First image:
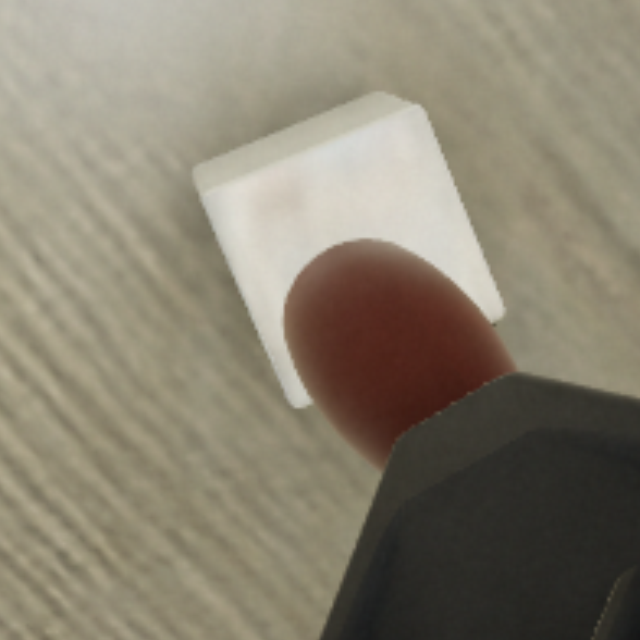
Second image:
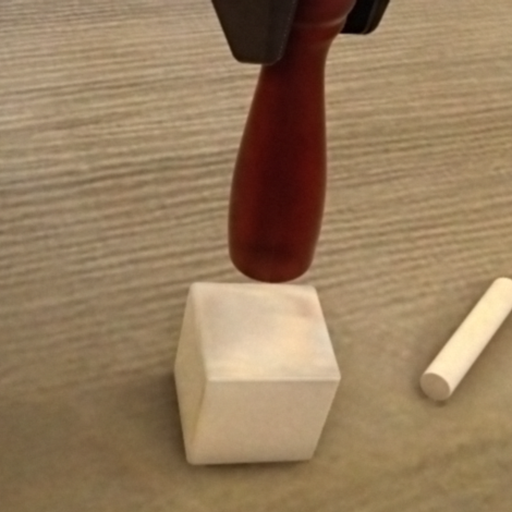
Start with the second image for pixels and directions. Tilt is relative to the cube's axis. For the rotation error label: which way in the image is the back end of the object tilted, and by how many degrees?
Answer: Left, 5°
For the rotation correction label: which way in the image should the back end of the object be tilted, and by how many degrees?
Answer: Right, 5°
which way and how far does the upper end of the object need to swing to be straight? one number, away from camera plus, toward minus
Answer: +4°
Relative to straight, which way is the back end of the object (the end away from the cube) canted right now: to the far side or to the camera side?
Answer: Camera side
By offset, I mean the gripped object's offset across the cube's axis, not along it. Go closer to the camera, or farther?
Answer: Closer.
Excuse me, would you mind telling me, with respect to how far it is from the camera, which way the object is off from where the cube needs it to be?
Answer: Too far from the camera
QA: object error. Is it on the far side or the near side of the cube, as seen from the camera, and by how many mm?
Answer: Far side, 2.9 mm
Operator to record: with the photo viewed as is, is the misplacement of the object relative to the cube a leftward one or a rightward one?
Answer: Leftward
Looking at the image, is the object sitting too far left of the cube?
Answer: Yes
